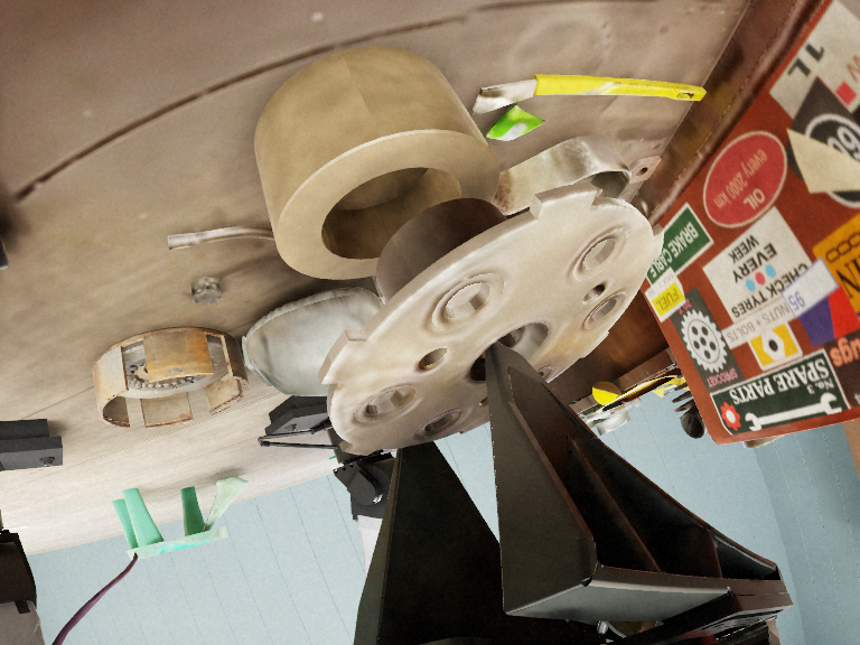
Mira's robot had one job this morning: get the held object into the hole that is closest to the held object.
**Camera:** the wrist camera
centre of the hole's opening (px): (393,218)
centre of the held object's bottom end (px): (442,254)
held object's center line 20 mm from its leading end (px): (472,297)
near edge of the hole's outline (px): (372,178)
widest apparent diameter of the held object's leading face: 143 px
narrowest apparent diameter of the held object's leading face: 84 px
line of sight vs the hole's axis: 58°
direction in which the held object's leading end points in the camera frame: [-0.44, -0.75, 0.49]
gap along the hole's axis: 2.09 cm
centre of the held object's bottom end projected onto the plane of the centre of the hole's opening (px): (420,205)
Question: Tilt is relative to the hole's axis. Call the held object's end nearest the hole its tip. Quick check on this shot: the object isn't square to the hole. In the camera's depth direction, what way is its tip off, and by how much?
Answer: Away from the camera, 12°
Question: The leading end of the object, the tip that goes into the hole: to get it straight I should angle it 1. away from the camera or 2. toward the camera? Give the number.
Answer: 2
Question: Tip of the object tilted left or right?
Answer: Left
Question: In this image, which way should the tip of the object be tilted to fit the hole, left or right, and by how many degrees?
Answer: Right, 8 degrees
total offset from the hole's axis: 1.06 cm
